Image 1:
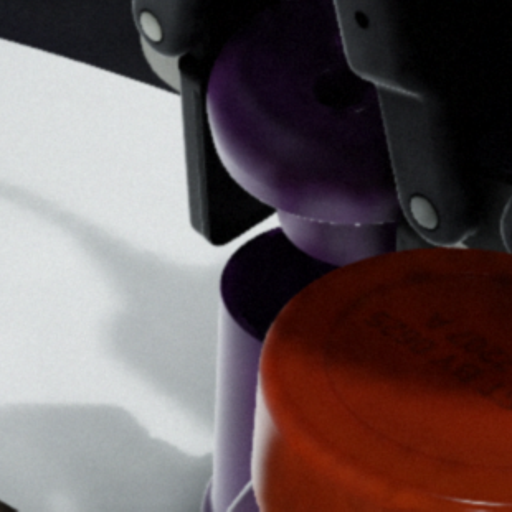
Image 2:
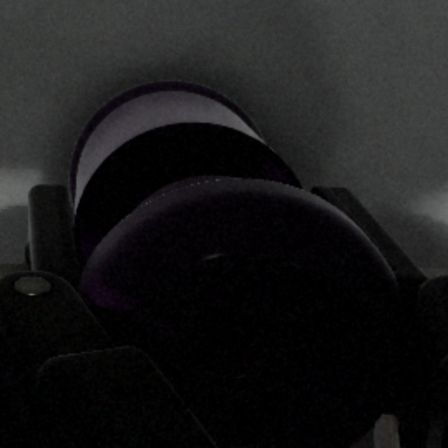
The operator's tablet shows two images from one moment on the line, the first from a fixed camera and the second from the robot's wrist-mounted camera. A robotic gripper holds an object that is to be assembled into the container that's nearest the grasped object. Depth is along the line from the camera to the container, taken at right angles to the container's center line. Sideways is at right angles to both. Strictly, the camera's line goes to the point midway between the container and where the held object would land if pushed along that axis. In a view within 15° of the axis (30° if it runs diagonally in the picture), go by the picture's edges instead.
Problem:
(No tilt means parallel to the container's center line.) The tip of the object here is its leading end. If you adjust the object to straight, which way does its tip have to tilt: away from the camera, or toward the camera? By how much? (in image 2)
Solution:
Away from the camera, 14 degrees
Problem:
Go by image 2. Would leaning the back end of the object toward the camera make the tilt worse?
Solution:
No
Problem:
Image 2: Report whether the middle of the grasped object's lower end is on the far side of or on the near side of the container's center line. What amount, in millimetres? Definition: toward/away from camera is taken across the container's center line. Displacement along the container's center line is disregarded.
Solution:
2 mm to the near side
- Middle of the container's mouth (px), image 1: [350, 287]
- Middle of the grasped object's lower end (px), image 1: [367, 202]
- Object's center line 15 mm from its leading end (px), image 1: [363, 132]
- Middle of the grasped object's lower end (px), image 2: [206, 256]
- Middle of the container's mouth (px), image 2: [192, 240]
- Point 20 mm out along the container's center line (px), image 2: [206, 275]
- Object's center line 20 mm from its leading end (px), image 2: [231, 329]
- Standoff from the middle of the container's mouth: 16 mm
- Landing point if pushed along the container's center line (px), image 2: [195, 230]
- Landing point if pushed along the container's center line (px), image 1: [359, 284]
